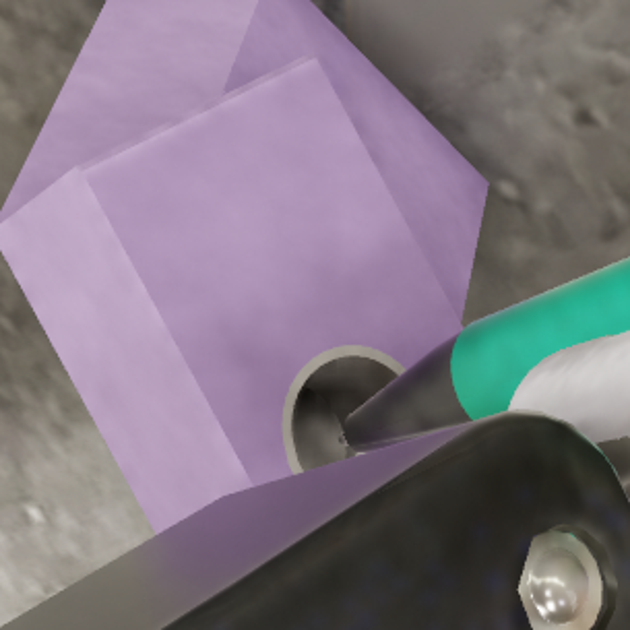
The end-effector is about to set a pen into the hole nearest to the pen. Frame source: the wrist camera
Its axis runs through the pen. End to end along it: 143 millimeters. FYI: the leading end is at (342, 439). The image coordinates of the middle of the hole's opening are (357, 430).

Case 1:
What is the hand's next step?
Tilt the pen's back end 4° toward the bottom of the picture and 10° to the near side, pivoting on its leading end. Shift the pen 2.7 mm to the far side. Then guide it straight in.
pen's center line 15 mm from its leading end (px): (435, 402)
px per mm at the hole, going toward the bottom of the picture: 10.1
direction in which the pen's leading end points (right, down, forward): [-0.62, 0.35, 0.70]
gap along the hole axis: 1.7 mm
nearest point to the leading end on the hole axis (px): (364, 428)
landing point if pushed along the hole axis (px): (334, 441)
